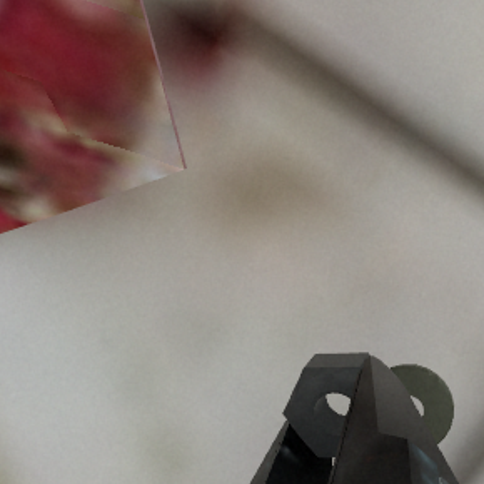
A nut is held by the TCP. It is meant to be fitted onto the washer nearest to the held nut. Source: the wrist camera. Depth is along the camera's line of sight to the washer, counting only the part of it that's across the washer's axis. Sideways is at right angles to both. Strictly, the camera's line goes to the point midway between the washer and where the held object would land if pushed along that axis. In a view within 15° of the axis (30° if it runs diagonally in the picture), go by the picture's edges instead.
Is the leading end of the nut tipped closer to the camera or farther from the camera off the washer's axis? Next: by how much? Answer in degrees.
9° closer
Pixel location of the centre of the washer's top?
x=408, y=410
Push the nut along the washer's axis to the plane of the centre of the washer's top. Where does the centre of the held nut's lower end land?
x=358, y=381
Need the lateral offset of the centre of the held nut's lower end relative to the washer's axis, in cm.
1.00
